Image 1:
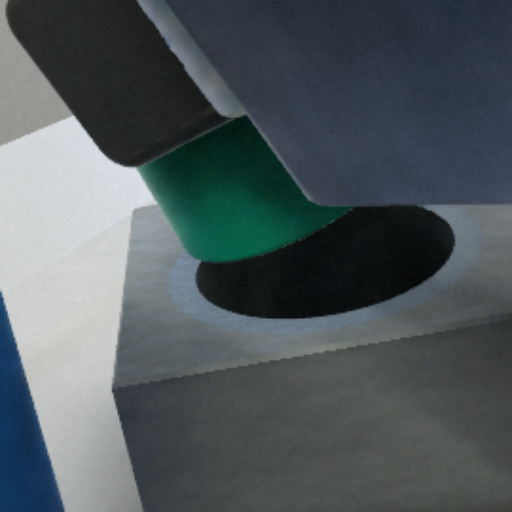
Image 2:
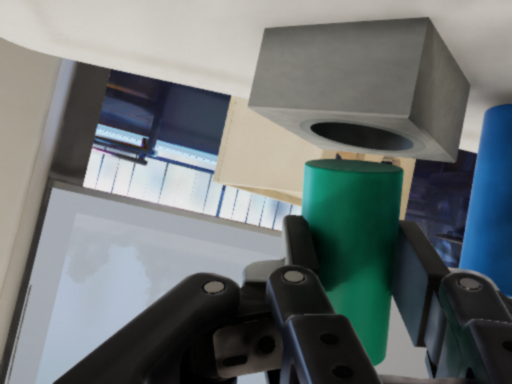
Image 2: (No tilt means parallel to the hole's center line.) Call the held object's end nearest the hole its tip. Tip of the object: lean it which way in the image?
Right

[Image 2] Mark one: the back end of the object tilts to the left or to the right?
right

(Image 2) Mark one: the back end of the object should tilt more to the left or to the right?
left

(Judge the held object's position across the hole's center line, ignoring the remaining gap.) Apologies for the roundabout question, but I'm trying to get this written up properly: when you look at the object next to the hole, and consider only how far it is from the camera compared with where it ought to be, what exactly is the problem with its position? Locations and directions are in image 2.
It's too far from the camera

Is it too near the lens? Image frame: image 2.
No

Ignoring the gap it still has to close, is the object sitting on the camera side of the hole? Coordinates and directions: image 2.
No

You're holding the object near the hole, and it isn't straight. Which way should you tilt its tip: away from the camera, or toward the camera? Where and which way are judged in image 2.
away

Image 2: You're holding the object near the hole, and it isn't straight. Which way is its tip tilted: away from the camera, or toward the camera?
toward

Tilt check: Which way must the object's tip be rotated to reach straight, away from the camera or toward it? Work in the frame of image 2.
The tip must be rotated 16.2° away from the camera.
